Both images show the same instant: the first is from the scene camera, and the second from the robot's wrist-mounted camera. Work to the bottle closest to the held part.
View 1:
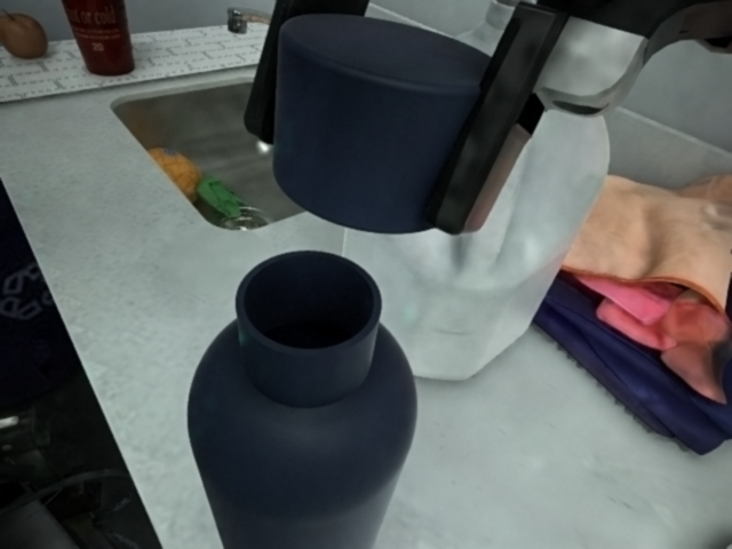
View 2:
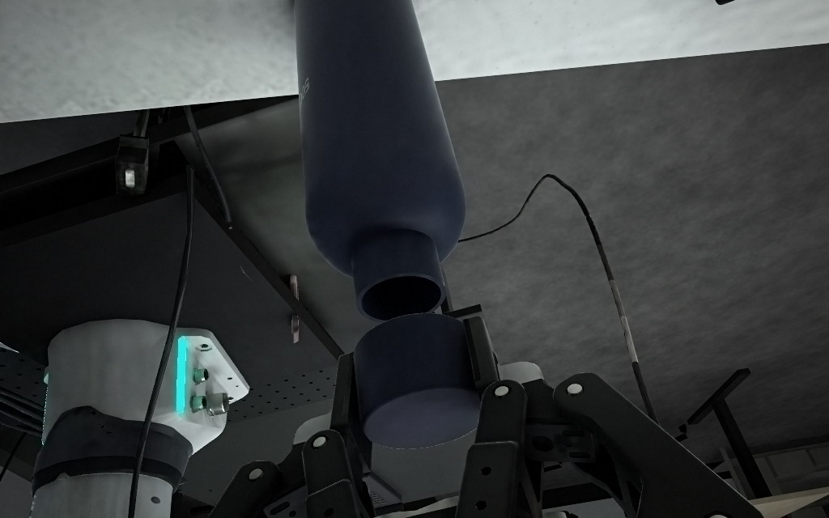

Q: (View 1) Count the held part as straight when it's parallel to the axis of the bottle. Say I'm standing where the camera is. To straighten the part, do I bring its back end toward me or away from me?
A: Toward
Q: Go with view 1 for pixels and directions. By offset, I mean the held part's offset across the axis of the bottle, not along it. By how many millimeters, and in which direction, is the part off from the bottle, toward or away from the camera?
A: 9.1 mm away from the camera
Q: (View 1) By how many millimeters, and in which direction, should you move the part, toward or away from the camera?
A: 9.1 mm toward the camera
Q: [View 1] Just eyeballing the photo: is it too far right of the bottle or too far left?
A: It's too far right.
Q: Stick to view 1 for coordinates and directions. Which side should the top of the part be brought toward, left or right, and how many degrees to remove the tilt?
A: Left, 4°
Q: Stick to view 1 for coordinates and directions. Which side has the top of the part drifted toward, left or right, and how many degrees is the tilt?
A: Right, 4°
